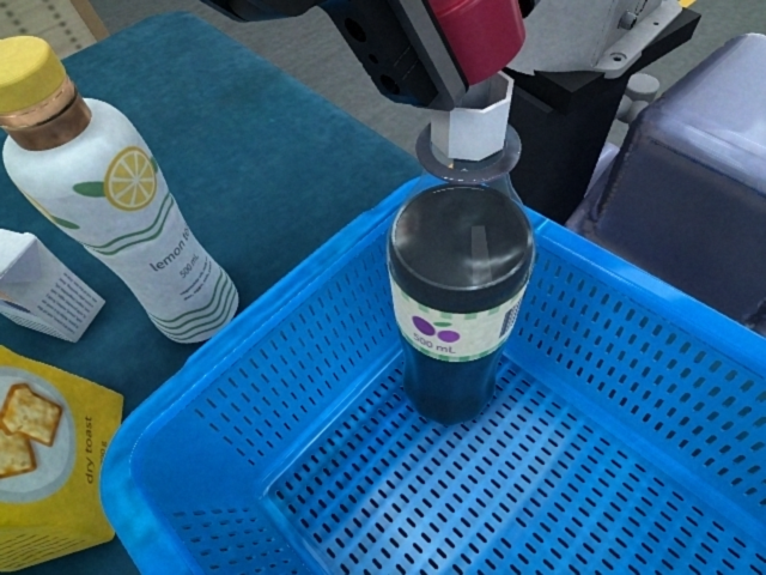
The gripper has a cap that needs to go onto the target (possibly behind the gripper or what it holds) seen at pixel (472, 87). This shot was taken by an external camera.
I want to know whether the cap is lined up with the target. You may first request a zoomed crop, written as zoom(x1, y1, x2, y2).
zoom(380, 0, 570, 190)
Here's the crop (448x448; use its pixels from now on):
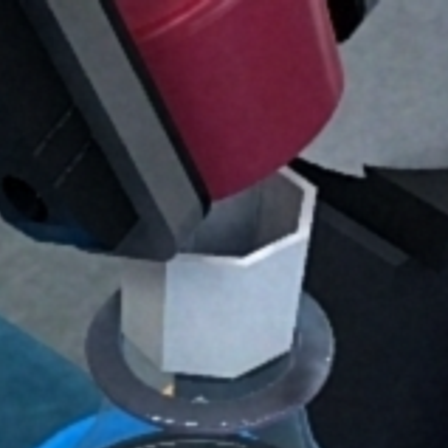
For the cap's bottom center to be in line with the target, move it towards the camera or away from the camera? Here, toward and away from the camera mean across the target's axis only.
towards
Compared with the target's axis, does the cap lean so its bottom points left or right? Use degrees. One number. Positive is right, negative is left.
+22
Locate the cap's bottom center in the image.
(220, 123)
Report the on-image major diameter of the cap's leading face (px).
261 px
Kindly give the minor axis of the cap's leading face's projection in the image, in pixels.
131 px
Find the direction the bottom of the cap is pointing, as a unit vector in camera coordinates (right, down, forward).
[0.46, 0.50, 0.73]
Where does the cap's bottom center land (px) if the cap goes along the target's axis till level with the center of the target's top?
(216, 175)
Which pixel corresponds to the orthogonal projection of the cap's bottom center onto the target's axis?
(224, 152)
